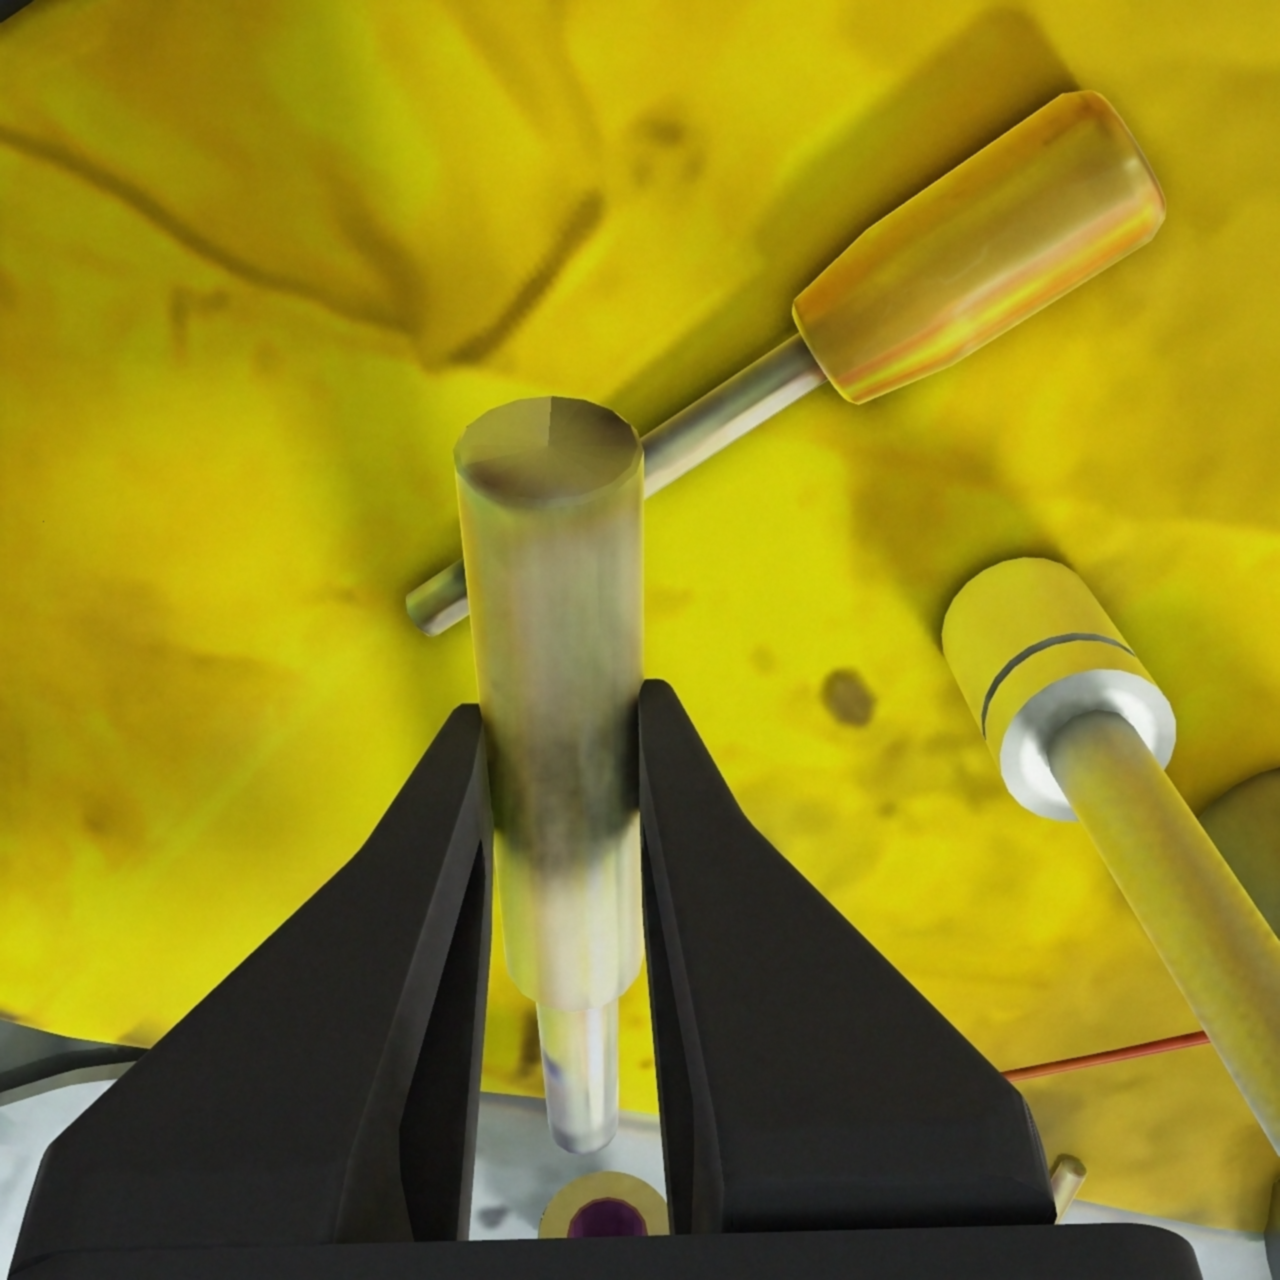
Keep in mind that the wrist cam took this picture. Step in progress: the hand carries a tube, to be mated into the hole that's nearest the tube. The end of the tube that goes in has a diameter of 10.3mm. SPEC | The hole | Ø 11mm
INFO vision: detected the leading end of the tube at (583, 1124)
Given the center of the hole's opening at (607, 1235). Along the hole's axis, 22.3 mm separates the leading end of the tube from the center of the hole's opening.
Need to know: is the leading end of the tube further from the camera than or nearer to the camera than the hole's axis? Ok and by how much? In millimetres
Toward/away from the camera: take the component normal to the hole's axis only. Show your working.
Leading end at (583, 1124), hole at (607, 1235)
Gap along the axis ≈ 22.3 mm
Pushed straight in, it lands at (585, 1198)
Its miss has a component of 38.2 px further from the camera
Scale that way ≈ 6.35 px/mm
Offset = 38.2 / 6.35 = 6.0 mm
Answer: 6.0 mm further
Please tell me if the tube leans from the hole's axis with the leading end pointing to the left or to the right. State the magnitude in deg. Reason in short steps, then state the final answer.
Leading end at (583, 1124)
50 mm back along its center line: (572, 907)
If it were straight, that would be at (576, 914)
The difference has a component of 4.1 px to the left
At about 8.3 px/mm, that's 4.1 / 8.3 = 0.5 mm
Its back end leans asin(0.5 / 50) = 1° that way, so its leading end points to the right
Answer: 1 degree right
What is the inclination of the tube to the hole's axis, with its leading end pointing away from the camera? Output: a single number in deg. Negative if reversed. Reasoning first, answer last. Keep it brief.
Leading end at (583, 1124)
50 mm back along its center line: (572, 907)
If it were straight, that would be at (576, 914)
The difference has a component of 7.6 px further from the camera
At about 6.78 px/mm, that's 7.6 / 6.78 = 1.1 mm
Its back end leans asin(1.1 / 50) = 1° that way, so its leading end points nearer to the camera
Answer: -1
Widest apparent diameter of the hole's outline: 75 px
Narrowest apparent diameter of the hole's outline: 71 px
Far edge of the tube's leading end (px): (583, 1093)
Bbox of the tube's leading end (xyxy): [548, 1093, 618, 1157]
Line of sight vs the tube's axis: 30 degrees
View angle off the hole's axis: 25 degrees
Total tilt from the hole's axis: 1 degree
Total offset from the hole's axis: 6.8 mm
